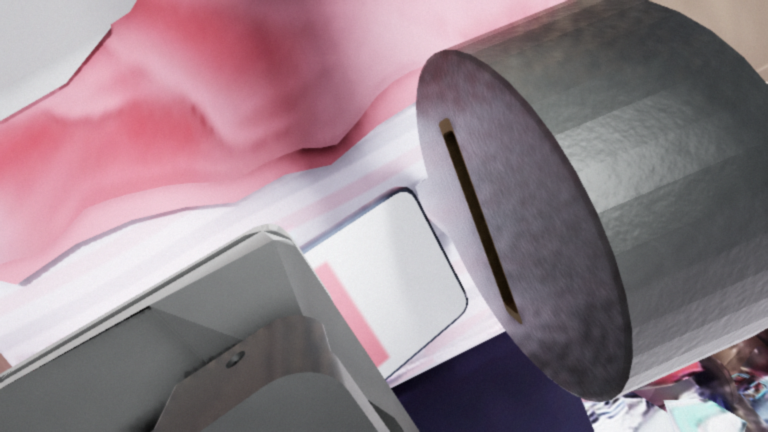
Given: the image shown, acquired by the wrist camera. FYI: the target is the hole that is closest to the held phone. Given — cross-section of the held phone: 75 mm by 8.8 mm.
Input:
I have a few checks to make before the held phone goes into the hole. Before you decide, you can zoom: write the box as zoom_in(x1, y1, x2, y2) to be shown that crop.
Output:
zoom_in(230, 100, 540, 410)
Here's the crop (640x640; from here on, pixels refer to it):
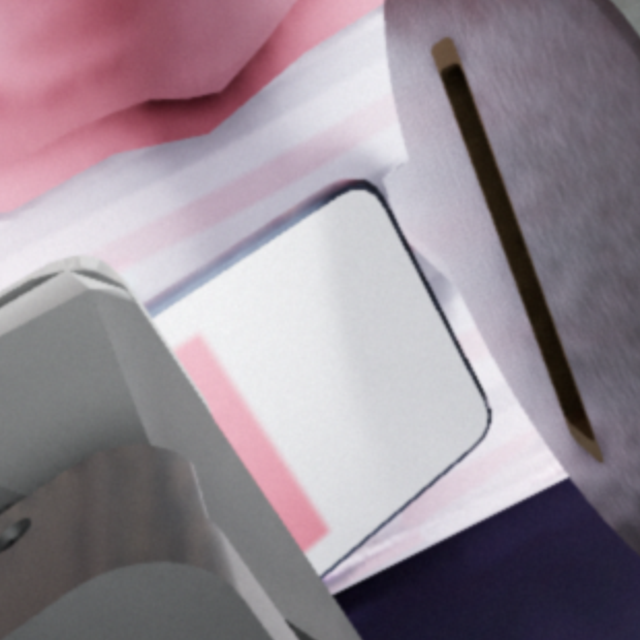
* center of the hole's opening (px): (517, 257)
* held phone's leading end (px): (432, 301)
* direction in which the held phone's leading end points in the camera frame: [0.80, -0.54, 0.27]

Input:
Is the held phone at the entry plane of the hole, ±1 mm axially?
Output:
no
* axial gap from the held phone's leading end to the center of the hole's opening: 14 mm
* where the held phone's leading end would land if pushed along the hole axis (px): (487, 278)
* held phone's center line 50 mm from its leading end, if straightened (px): (239, 383)

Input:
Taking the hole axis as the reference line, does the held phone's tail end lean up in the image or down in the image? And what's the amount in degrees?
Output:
down, 13°

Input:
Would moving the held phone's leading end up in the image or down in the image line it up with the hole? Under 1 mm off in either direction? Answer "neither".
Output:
up

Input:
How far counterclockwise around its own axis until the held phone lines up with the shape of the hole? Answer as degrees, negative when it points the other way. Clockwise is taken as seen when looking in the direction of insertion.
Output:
7

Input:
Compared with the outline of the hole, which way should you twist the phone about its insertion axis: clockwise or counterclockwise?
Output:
Twist it counterclockwise.

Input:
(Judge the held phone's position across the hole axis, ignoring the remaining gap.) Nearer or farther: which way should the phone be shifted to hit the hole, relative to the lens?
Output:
Nearer

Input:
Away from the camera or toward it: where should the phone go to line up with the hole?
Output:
Toward it

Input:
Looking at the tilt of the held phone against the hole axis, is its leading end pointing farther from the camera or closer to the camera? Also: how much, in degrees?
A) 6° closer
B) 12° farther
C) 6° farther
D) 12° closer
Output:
B

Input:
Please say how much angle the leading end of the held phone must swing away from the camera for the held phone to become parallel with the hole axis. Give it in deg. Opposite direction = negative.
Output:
-12
